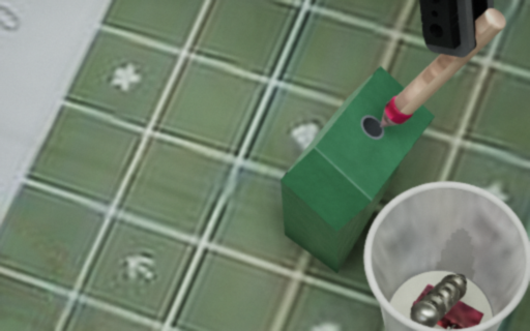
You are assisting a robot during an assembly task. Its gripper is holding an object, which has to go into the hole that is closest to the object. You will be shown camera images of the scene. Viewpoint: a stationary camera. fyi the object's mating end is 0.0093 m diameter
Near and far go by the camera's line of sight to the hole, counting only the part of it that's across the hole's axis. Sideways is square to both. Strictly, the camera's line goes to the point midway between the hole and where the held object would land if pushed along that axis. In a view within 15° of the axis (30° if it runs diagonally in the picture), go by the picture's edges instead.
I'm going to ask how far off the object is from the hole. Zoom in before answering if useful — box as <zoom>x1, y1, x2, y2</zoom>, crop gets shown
<zoom>340, 80, 450, 190</zoom>
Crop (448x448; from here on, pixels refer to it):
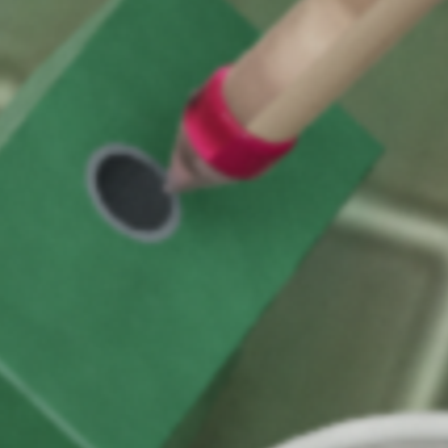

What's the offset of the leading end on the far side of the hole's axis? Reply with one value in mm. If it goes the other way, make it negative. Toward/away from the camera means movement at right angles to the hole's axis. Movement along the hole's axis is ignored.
-3.1

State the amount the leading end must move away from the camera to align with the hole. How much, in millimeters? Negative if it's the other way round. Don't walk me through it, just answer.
3.1

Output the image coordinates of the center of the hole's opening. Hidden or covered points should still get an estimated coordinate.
[133, 192]

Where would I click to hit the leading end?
[167, 190]

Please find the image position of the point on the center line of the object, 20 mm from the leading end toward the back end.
[263, 100]

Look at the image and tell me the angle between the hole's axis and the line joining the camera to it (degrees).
47

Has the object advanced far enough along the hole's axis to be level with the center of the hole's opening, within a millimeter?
No

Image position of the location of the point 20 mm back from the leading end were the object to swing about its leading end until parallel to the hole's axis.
[264, 101]

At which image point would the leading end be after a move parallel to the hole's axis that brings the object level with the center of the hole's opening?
[134, 221]
